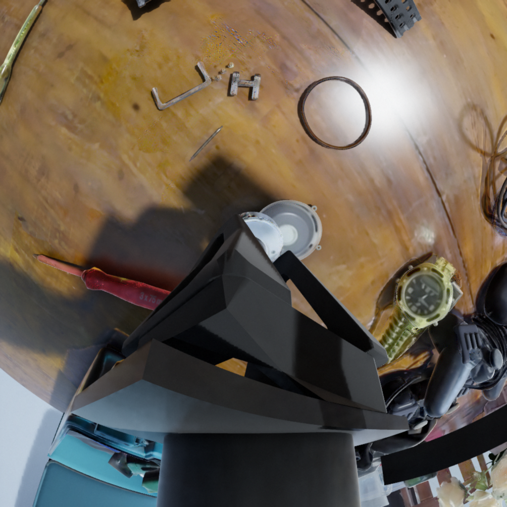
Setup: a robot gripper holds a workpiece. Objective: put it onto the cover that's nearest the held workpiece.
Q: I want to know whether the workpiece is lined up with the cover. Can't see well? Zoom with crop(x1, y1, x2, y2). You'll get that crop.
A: crop(120, 160, 390, 430)
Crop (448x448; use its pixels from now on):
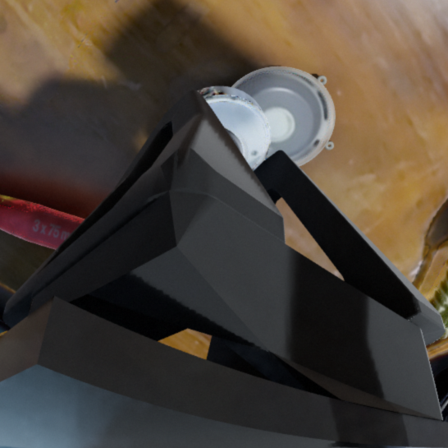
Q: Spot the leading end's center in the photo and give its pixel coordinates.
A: (216, 133)
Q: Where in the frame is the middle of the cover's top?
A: (275, 127)
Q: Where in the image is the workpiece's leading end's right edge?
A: (265, 121)
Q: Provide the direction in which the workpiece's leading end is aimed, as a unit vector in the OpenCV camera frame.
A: [-0.16, -0.51, 0.84]
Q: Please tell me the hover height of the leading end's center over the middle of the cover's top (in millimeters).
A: 3.9
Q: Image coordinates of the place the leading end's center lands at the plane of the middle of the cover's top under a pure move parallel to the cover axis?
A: (216, 128)
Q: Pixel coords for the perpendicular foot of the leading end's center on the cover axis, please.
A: (276, 132)
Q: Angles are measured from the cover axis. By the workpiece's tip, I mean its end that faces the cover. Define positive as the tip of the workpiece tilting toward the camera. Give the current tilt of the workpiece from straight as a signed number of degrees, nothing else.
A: 4
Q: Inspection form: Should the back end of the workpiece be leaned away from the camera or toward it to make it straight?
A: The back end should be leaned 4° toward the camera.
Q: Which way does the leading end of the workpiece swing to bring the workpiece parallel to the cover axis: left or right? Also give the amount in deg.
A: 7° right
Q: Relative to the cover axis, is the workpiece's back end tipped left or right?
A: Right
